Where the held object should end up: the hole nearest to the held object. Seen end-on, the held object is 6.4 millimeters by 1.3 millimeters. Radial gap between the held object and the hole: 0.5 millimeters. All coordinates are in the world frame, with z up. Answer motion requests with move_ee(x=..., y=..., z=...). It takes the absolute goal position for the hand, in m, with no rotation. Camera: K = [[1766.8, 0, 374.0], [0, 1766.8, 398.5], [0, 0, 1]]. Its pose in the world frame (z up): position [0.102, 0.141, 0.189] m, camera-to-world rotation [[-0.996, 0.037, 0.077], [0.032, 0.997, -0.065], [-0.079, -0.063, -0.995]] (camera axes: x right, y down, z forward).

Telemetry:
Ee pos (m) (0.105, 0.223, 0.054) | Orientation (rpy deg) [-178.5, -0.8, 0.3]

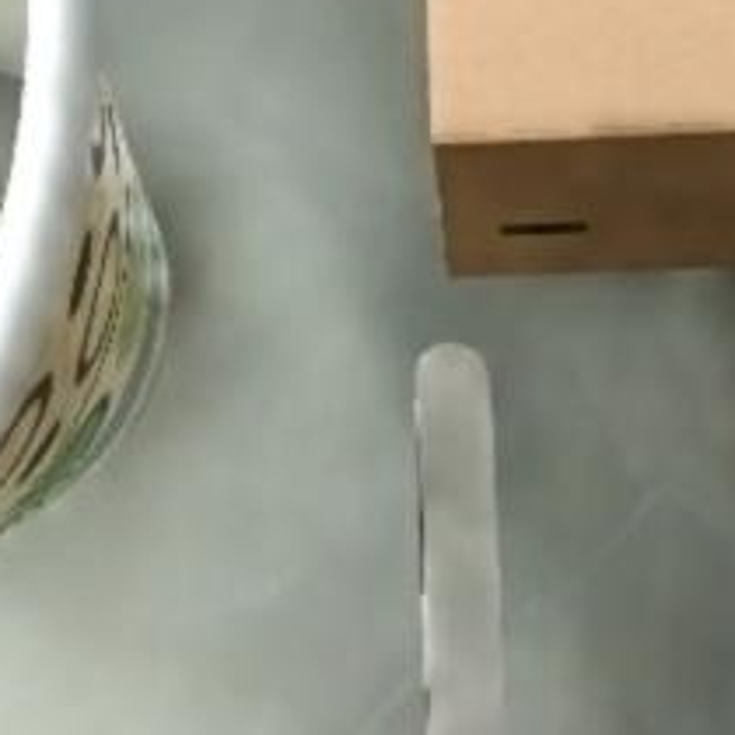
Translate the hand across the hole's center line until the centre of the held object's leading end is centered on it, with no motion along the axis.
move_ee(x=0.097, y=0.223, z=0.054)

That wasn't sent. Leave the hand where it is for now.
move_ee(x=0.105, y=0.223, z=0.054)
